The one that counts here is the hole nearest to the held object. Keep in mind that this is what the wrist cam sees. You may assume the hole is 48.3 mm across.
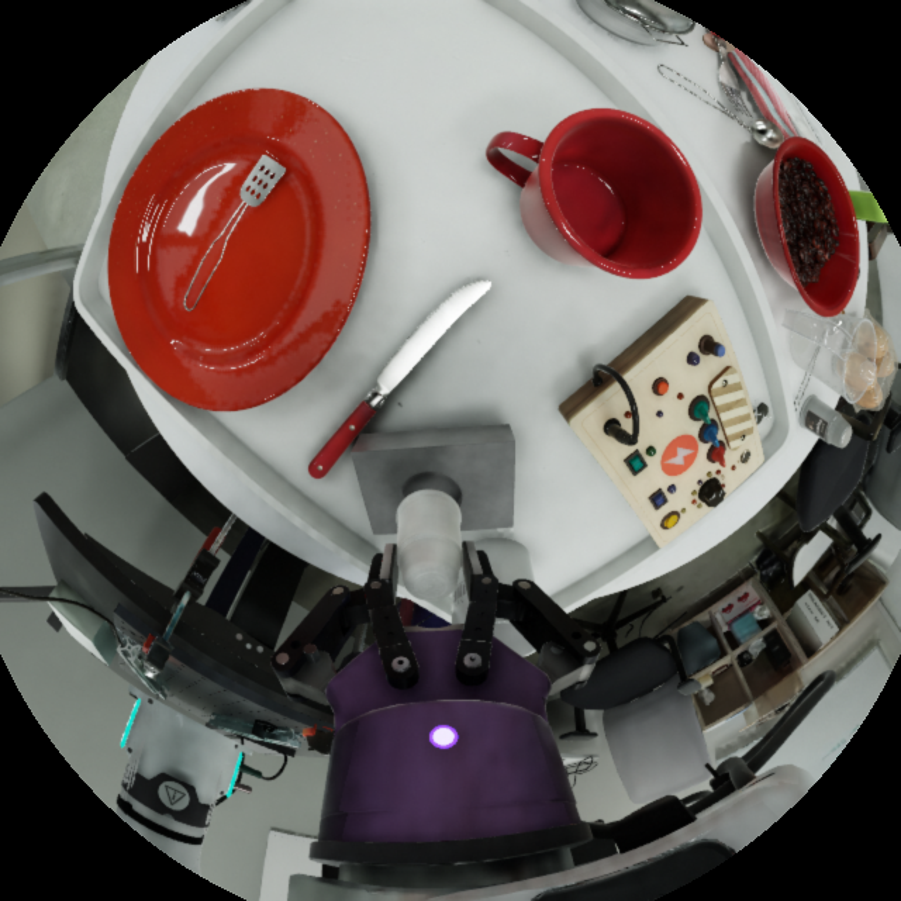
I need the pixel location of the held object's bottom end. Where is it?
[428, 517]

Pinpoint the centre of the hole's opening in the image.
[430, 498]

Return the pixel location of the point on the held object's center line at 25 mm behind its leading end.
[429, 538]

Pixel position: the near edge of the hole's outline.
[433, 472]

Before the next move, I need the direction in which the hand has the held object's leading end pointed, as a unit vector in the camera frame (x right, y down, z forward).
[-0.07, -0.35, 0.94]

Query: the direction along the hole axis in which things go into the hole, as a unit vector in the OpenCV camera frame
[0.01, -0.49, 0.87]

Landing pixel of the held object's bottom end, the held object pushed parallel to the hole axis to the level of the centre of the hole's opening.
[430, 494]

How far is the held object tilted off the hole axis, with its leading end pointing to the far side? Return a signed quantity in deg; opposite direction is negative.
9

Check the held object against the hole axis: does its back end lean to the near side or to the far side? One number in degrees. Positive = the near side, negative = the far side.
9

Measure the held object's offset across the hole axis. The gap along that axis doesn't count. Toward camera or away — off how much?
3.4 mm toward the camera.

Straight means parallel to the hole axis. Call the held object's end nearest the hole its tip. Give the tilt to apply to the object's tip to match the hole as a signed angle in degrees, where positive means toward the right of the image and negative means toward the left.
+3°

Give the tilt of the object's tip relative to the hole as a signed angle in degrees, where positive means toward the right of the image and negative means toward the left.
-3°
